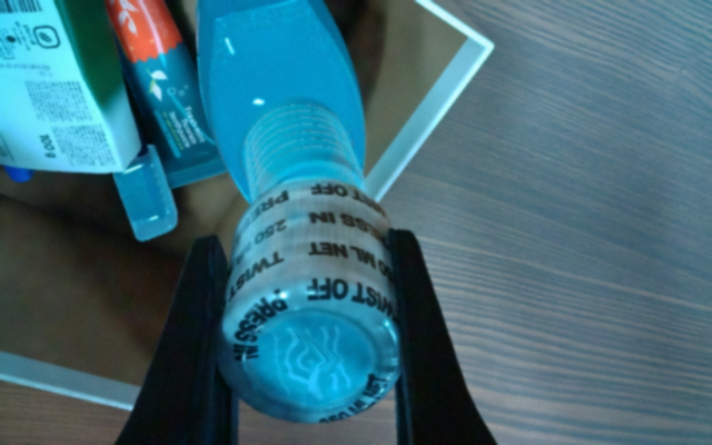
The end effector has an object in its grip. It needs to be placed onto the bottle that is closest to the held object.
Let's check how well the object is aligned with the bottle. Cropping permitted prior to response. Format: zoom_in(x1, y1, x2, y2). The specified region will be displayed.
zoom_in(150, 100, 470, 420)
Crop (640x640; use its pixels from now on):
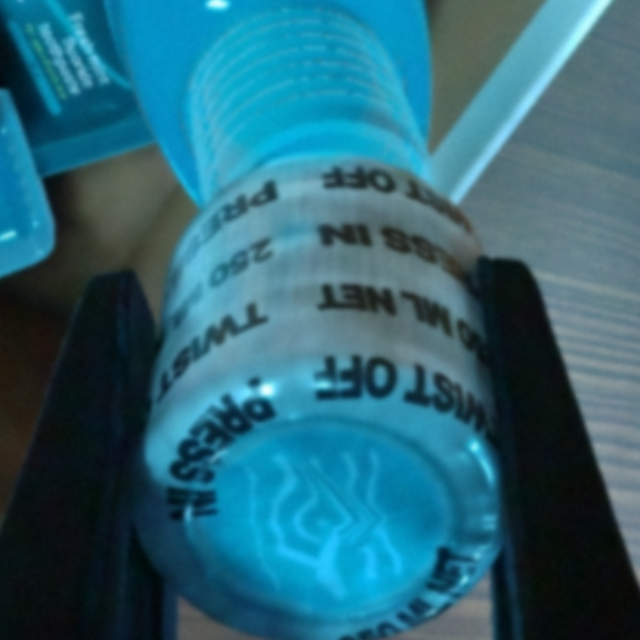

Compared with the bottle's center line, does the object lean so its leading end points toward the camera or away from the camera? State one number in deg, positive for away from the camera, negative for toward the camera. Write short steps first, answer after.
Leading end at [330, 277]
30 mm back along its center line: [323, 470]
If it were straight, that would be at [385, 485]
The difference has a component of 26.7 px toward the camera
At about 8.1 px/mm, that's 26.7 / 8.1 = 3.3 mm
Its tail end leans asin(3.3 / 30) = 6° that way, so its leading end points away from the camera
Answer: +6

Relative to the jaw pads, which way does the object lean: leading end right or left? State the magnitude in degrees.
Left, 1°

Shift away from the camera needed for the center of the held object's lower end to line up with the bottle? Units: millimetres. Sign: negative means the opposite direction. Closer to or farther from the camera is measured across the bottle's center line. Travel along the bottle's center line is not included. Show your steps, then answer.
Leading end at [330, 277], bottle at [326, 218]
Gap along the axis ≈ 4.0 mm
Pushed straight on, it lands at [324, 254]
Its miss has a component of 34.3 px away from the camera
Scale that way ≈ 7.64 px/mm
Offset = 34.3 / 7.64 = 4.5 mm
Answer: -4.5

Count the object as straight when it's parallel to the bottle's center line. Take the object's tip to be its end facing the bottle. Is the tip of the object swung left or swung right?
It's swung right.
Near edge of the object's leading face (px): [297, 145]
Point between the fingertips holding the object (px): [328, 302]
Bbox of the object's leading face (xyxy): [179, 145, 480, 395]
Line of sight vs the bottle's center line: 36°
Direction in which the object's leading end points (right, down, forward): [-0.03, -0.53, 0.85]
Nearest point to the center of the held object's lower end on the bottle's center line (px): [333, 240]
